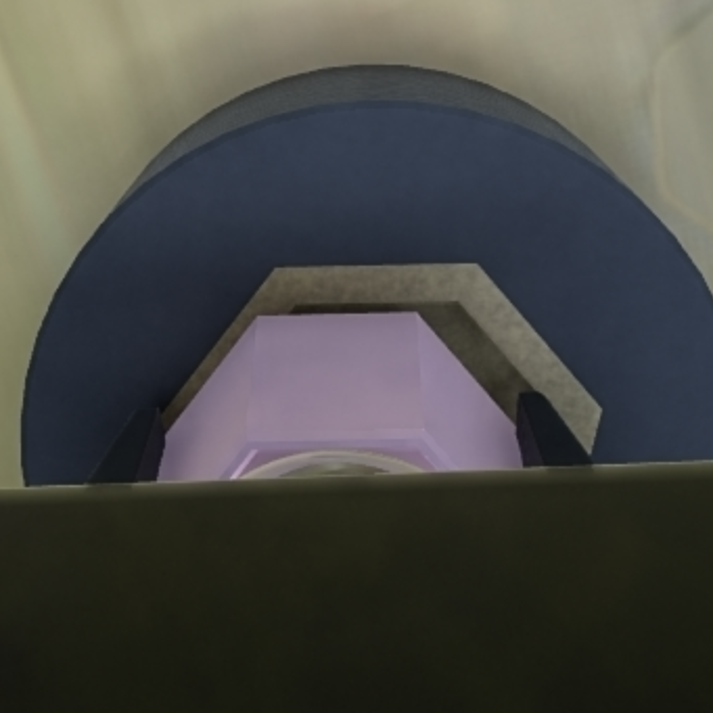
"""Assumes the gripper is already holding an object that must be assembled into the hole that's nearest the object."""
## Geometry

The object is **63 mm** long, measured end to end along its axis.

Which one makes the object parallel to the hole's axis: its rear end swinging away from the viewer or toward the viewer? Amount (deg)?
1° away
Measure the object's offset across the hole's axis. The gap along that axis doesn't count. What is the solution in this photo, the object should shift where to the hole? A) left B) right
B
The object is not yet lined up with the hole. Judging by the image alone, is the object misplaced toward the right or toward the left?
Toward the left
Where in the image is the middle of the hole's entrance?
[380, 459]
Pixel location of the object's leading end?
[341, 465]
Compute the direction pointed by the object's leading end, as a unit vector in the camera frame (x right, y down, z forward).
[0.02, -0.14, 0.99]
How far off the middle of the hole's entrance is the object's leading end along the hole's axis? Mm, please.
1.0 mm
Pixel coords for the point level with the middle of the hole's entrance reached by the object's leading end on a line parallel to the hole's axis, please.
[341, 462]
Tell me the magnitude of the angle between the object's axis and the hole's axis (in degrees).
1
